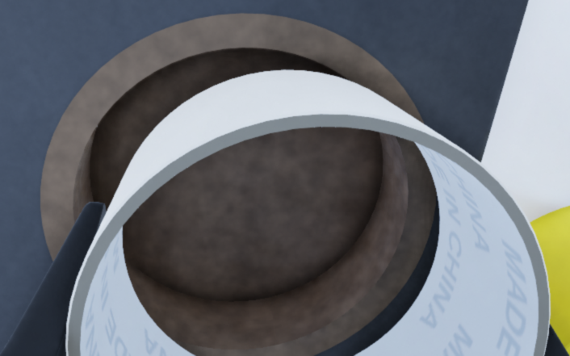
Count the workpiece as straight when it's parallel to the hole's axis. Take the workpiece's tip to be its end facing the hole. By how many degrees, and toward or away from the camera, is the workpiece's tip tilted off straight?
5.4 degrees, away from the camera.
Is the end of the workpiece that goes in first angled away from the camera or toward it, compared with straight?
away
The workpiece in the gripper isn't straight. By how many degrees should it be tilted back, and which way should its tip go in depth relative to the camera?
5.4°, tip toward the camera
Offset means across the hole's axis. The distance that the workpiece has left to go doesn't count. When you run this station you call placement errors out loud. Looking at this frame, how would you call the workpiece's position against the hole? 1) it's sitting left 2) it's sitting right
2
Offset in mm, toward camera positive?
-4.6 mm
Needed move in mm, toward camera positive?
4.6 mm
